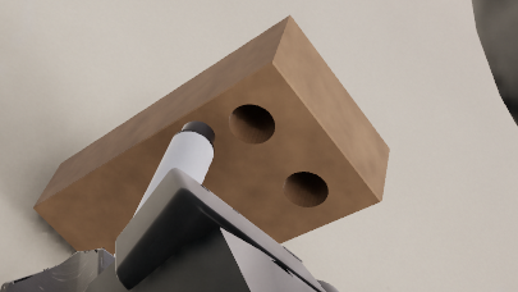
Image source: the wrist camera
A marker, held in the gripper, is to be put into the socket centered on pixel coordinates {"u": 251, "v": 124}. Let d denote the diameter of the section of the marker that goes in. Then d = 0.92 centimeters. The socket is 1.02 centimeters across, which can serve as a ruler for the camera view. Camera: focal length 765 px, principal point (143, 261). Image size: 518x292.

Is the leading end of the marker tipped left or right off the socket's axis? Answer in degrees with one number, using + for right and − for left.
+1
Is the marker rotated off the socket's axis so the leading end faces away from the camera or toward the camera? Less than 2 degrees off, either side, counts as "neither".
neither
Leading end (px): (199, 134)
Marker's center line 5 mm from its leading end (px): (192, 148)
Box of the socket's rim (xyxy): [228, 104, 275, 144]
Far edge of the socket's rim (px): (244, 142)
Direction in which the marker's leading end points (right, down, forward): [0.31, -0.68, 0.67]
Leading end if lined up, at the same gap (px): (242, 150)
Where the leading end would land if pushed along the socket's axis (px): (210, 108)
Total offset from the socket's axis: 9.6 mm
